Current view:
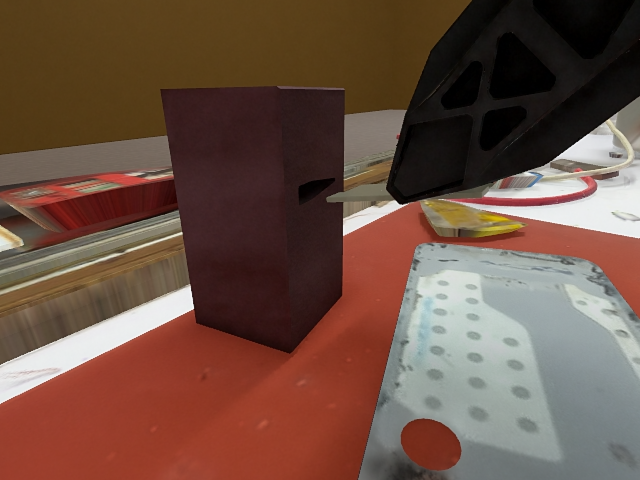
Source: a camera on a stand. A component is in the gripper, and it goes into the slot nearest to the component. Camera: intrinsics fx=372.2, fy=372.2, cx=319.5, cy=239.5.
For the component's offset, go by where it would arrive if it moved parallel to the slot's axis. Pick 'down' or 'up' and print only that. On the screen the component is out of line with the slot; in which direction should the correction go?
up

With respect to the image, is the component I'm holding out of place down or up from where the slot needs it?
down

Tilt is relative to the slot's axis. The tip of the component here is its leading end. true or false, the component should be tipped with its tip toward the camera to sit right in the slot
true

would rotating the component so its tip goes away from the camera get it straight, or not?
no

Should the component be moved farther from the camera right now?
No

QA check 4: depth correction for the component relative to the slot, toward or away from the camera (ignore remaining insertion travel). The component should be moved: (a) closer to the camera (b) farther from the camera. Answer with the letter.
a

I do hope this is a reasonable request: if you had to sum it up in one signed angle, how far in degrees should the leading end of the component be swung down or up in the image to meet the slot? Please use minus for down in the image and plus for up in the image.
+7.3°

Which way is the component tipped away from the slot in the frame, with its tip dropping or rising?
dropping

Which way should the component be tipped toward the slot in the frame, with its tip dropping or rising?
rising
